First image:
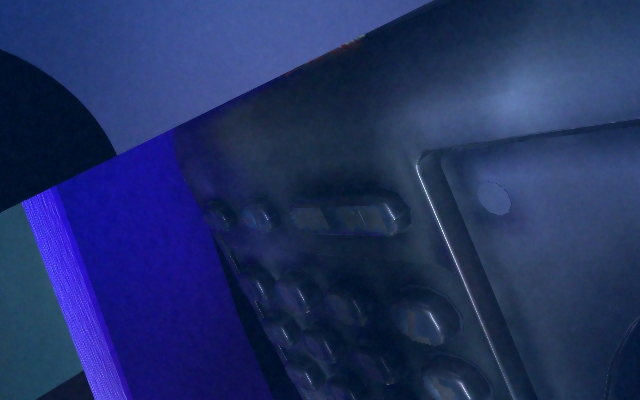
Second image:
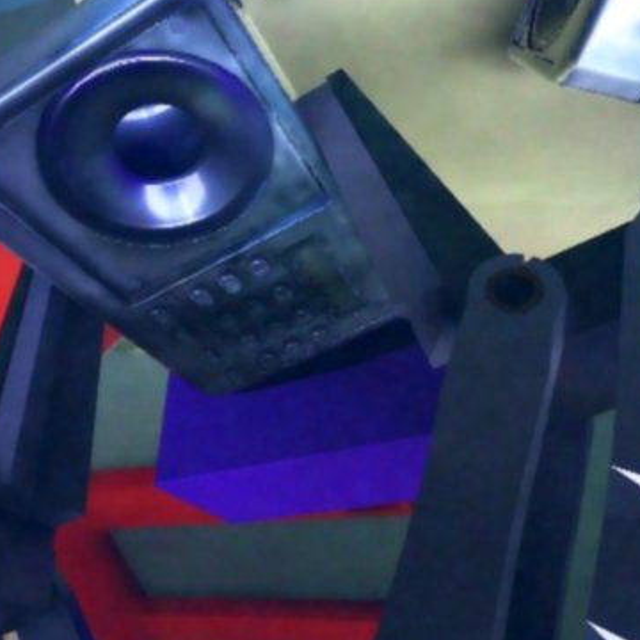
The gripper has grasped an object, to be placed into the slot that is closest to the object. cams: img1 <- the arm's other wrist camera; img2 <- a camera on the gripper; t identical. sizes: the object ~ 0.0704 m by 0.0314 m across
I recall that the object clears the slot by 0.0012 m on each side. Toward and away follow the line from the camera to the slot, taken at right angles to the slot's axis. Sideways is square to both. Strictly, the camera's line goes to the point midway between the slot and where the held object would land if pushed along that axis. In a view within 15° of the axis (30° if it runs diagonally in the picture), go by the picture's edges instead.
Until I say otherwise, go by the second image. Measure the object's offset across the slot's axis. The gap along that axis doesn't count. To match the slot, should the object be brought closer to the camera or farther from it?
Farther
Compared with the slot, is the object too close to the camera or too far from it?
Too close
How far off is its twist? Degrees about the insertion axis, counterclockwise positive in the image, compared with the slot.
+11
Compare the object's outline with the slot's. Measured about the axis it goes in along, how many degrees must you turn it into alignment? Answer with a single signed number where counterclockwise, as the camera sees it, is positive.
-11 degrees
